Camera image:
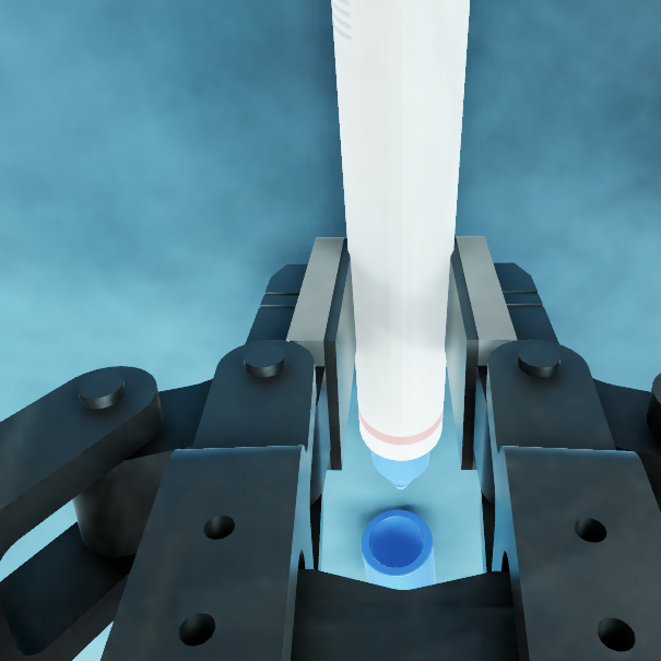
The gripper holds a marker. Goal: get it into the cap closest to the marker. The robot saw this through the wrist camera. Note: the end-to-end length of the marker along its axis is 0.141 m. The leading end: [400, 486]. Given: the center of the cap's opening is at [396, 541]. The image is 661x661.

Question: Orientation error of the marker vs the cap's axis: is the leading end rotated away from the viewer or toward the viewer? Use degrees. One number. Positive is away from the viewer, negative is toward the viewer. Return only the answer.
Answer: 5
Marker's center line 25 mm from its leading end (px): [400, 426]
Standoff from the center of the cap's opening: 0.0239 m

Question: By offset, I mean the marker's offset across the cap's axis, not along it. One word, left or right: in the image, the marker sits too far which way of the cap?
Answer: right
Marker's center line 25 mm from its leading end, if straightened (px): [392, 419]
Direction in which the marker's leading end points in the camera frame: [0.03, 0.75, 0.66]
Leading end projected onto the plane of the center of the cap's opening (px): [407, 540]

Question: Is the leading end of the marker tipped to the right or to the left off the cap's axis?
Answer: Left

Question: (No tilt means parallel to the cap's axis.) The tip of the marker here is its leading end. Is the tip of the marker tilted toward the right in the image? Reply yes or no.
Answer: no
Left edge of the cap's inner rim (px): [370, 545]
